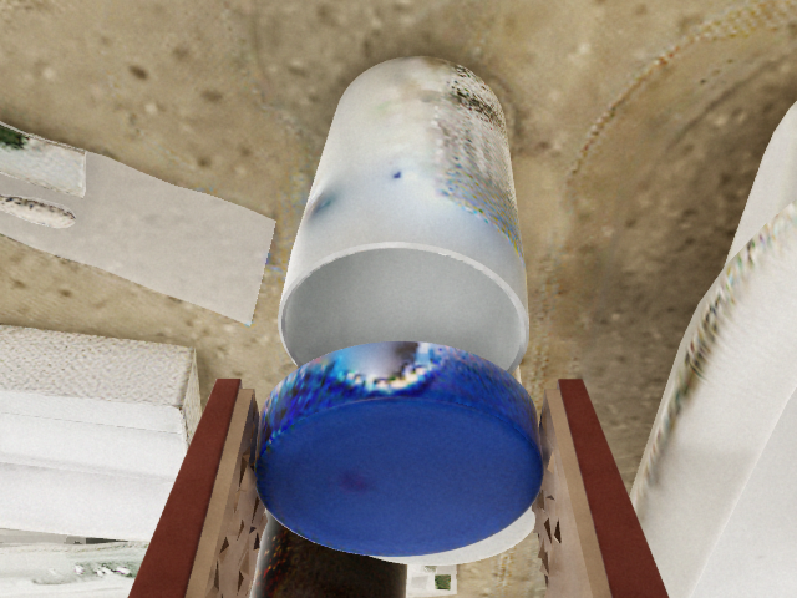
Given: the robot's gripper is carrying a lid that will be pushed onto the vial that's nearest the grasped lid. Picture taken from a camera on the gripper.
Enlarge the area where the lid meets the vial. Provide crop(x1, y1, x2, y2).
crop(270, 160, 670, 560)
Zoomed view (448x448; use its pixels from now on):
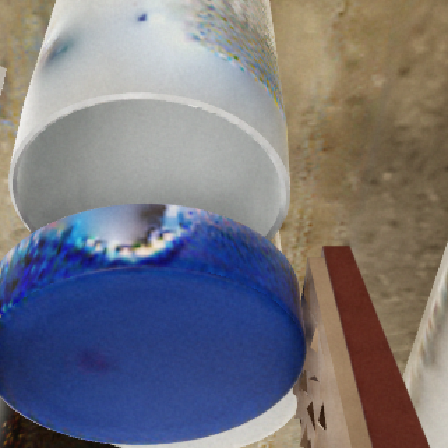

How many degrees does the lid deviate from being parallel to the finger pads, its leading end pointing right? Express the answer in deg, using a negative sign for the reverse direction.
-1

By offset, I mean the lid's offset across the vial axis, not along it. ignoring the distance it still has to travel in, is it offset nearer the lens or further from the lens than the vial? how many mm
further from the lens, 10 mm

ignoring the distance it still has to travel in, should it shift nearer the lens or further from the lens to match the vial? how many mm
nearer the lens, 10 mm

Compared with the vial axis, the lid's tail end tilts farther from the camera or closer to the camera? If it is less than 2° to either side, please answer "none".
none

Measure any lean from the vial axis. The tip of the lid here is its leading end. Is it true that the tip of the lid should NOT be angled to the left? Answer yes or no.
yes

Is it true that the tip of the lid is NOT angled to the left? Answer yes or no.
no
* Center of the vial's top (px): [148, 198]
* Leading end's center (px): [143, 305]
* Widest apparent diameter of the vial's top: 282 px
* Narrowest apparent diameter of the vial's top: 186 px
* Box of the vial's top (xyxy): [9, 93, 292, 284]
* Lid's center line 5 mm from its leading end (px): [144, 337]
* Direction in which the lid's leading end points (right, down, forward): [-0.02, -0.71, 0.70]
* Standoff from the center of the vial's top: 10 mm
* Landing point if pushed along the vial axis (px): [148, 246]
